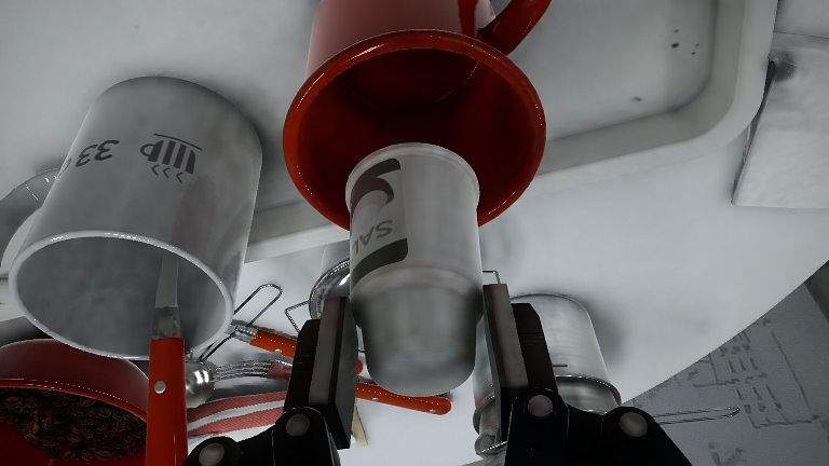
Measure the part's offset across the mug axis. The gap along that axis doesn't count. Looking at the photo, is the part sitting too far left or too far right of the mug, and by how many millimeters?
Too far left, 2 mm
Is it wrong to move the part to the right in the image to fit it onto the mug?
No
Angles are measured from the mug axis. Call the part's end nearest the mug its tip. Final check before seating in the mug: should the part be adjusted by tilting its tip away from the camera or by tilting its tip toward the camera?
It should be adjusted by tilting its tip 2° away from the camera.
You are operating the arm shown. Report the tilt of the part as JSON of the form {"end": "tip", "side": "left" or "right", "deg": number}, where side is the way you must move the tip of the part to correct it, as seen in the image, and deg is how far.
{"end": "tip", "side": "left", "deg": 2}
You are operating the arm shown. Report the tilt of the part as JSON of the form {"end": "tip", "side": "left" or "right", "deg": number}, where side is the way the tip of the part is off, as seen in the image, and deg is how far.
{"end": "tip", "side": "right", "deg": 2}
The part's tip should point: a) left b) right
a
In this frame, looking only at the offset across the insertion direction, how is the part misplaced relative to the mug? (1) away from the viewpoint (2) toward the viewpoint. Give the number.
1
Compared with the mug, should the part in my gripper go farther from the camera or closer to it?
It should go closer to the camera.
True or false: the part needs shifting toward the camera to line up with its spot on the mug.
True
